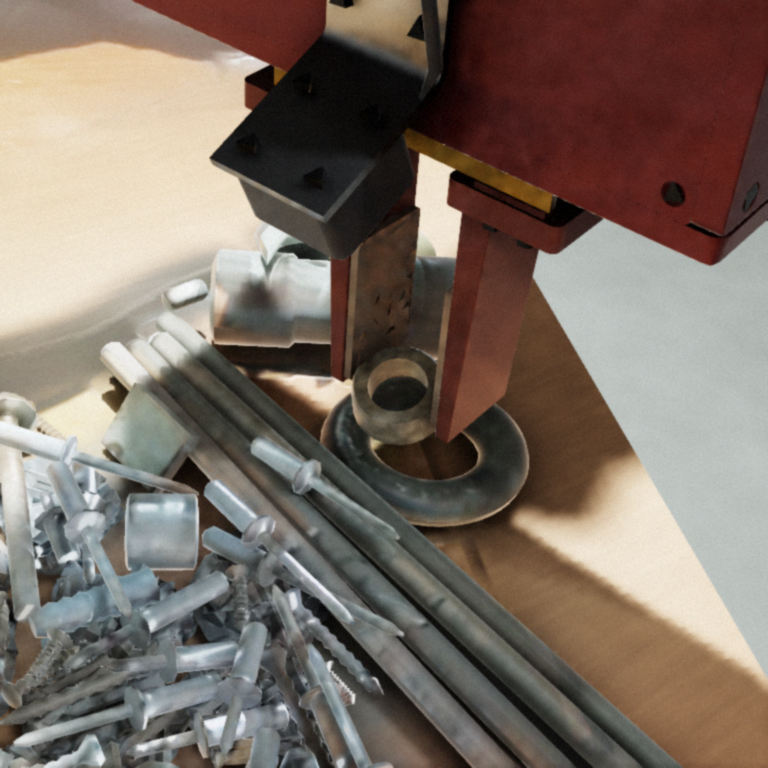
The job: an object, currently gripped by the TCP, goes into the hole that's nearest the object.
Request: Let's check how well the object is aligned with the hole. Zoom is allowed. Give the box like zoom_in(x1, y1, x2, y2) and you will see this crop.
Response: zoom_in(210, 300, 520, 610)
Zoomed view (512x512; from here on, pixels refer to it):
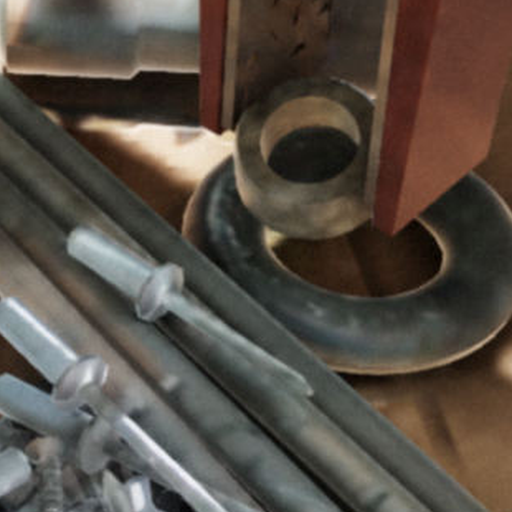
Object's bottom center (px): [314, 167]
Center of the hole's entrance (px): [359, 220]
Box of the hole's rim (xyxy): [250, 150, 469, 296]
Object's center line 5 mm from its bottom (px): [311, 150]
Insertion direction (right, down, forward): [-0.12, 0.78, 0.62]
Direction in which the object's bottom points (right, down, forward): [0.10, 0.48, 0.87]
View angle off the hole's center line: 50.2°
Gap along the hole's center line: 13 mm
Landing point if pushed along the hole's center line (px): [303, 237]
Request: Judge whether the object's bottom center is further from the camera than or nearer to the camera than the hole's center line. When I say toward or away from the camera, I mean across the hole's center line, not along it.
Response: Nearer
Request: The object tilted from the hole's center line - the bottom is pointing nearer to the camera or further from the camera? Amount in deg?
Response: 24.6° further
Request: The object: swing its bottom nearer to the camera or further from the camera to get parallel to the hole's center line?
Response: Nearer
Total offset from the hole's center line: 10 mm
